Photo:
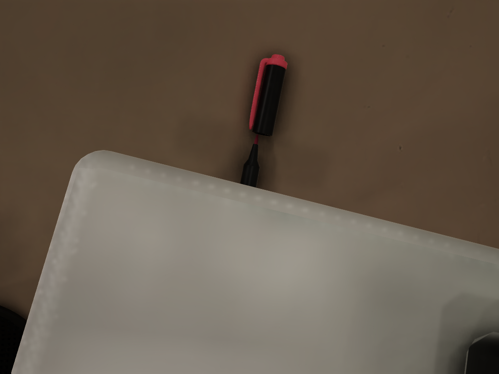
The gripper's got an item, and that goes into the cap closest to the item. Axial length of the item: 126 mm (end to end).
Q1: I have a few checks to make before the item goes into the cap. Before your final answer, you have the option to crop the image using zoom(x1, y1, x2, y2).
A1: zoom(210, 110, 310, 210)
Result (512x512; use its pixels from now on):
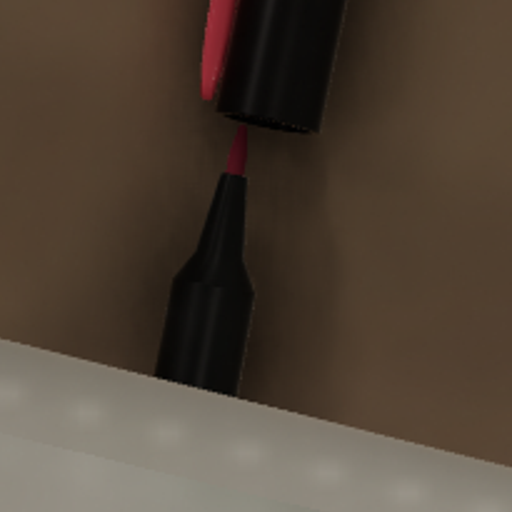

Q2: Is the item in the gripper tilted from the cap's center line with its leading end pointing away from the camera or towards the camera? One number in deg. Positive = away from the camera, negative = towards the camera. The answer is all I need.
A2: 0

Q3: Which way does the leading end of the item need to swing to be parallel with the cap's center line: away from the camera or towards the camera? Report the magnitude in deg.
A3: 0 degrees

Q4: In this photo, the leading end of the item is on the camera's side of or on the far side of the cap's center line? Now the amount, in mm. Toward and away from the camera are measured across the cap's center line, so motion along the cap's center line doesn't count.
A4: Can't tell exactly from this view: somewhere between 5.0 mm to the camera's side and 7.0 mm to the far side. A closer look or another angle would help.

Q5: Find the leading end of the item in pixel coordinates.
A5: [243, 124]

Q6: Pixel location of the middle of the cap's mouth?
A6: [267, 124]

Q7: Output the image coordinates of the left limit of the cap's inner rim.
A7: [223, 114]

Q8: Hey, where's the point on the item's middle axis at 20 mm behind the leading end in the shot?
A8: [206, 328]

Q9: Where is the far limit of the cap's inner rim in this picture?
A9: [266, 127]

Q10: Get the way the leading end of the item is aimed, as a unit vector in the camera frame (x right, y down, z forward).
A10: [0.18, -0.98, -0.05]

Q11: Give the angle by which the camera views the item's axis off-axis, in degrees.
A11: 85 degrees

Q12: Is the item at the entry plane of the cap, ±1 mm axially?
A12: Yes

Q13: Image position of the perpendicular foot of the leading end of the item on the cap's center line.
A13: [265, 130]

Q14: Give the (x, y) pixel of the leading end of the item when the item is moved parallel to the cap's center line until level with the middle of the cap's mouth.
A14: [245, 118]
